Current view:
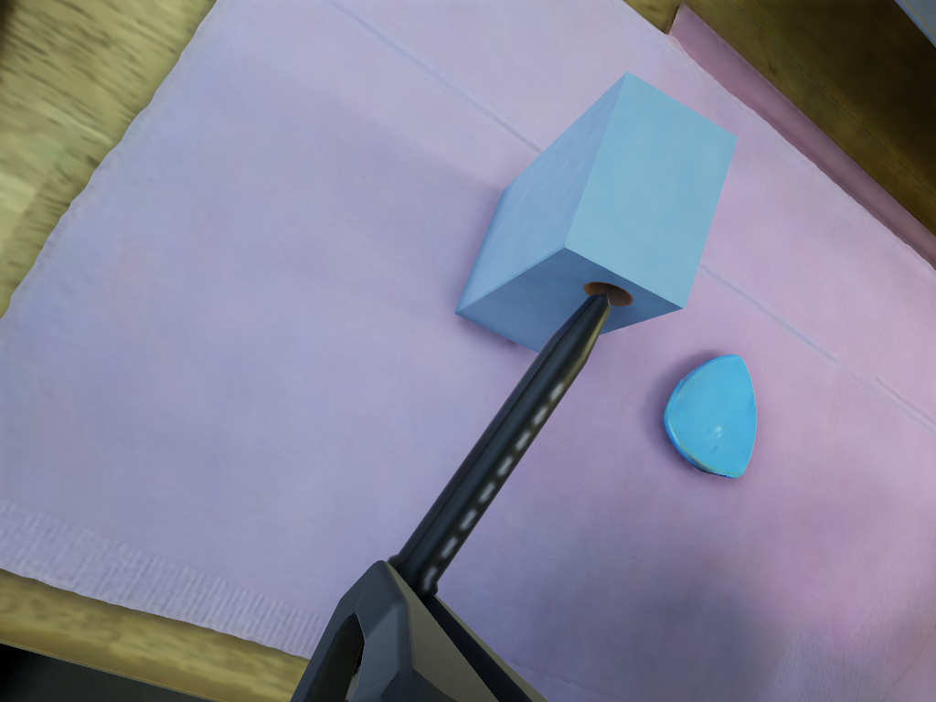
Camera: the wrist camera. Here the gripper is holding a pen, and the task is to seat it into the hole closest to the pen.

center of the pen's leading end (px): x=606, y=293
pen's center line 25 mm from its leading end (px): x=547, y=379
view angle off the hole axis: 67.8 deg
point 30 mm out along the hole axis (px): x=569, y=407
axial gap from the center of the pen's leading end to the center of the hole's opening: 2.3 mm
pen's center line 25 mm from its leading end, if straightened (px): x=573, y=390
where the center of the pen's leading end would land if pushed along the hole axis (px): x=609, y=284
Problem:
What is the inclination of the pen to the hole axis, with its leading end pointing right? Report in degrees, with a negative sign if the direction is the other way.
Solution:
15.0
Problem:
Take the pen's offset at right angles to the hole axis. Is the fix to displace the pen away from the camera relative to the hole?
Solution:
Yes
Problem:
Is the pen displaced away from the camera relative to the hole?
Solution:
No
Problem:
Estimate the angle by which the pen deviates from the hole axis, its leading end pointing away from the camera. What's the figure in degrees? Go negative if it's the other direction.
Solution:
-4.1
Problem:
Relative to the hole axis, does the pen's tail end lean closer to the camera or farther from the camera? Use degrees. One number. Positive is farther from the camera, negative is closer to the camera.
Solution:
4.1
